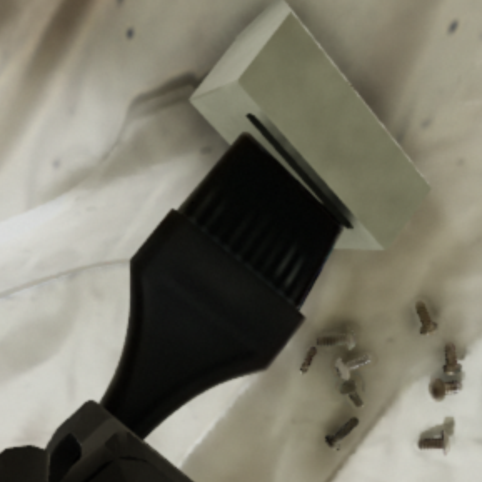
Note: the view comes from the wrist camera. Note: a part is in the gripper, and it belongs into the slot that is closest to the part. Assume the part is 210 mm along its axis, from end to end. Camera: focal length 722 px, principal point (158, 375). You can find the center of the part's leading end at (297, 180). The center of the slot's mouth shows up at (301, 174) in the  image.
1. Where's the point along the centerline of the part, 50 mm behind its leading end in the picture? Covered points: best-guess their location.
(190, 326)
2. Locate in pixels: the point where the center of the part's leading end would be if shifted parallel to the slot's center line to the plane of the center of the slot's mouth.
(301, 174)
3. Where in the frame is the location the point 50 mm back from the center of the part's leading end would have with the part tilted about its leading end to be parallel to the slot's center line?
(190, 323)
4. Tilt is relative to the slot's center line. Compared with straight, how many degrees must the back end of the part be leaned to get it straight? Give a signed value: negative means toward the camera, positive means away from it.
-6°
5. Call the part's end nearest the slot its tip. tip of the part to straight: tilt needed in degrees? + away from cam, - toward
+6°
